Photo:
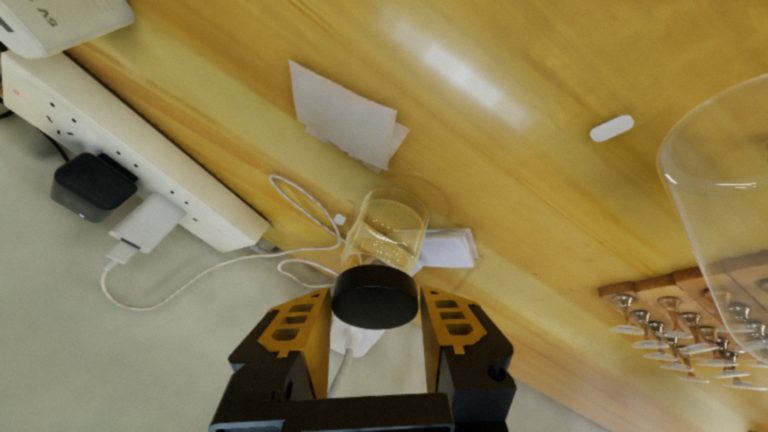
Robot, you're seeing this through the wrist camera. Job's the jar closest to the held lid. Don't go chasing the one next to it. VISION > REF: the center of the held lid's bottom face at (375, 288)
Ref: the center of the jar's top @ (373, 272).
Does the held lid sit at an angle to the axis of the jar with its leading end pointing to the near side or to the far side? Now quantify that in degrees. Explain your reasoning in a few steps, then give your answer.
Leading end at (375, 288)
10 mm back along its center line: (375, 304)
If it were straight, that would be at (370, 304)
The difference has a component of 1.0 px to the near side
At about 0.65 px/mm, that's 1.0 / 0.65 = 1.5 mm
Its tail end leans asin(1.5 / 10) = 9° that way, so its leading end points to the far side
Final answer: 9 deg to the far side
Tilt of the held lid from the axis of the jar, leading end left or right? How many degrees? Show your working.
Leading end at (375, 288)
10 mm back along its center line: (375, 304)
If it were straight, that would be at (370, 304)
The difference has a component of 4.5 px right
At about 1.77 px/mm, that's 4.5 / 1.77 = 2.5 mm
Its tail end leans asin(2.5 / 10) = 14° that way, so its leading end points left
Final answer: 14 deg left
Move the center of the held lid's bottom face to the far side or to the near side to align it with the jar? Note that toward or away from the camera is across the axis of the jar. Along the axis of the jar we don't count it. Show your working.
Leading end at (375, 288), jar at (373, 272)
Gap along the axis ≈ 11.6 mm
Pushed straight on, it lands at (381, 271)
Its miss has a component of 3.5 px to the near side
Scale that way ≈ 0.73 px/mm
Offset = 3.5 / 0.73 = 4.8 mm
Final answer: Far side
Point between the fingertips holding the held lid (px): (375, 295)
